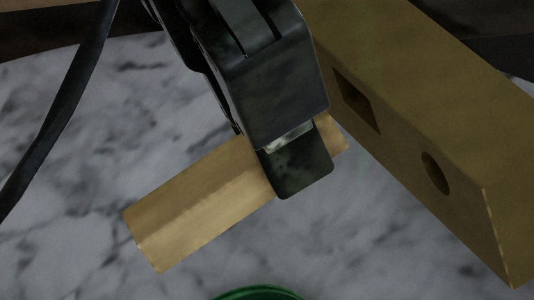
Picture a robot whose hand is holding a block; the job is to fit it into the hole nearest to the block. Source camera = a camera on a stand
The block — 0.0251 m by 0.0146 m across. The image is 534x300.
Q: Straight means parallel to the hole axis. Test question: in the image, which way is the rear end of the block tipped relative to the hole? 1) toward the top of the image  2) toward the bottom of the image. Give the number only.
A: 2
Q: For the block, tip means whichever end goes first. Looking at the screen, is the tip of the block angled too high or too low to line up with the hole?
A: Too high
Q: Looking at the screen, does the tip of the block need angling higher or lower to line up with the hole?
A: Lower
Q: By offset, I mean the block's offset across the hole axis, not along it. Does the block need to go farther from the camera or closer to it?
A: Closer to the camera, by 4 mm.
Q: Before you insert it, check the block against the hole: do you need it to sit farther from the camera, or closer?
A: Closer
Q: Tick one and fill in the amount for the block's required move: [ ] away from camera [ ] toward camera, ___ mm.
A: Toward camera, 4 mm
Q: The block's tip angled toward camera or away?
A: toward
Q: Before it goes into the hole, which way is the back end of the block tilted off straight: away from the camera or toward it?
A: The back end is tilted 9° away from the camera.
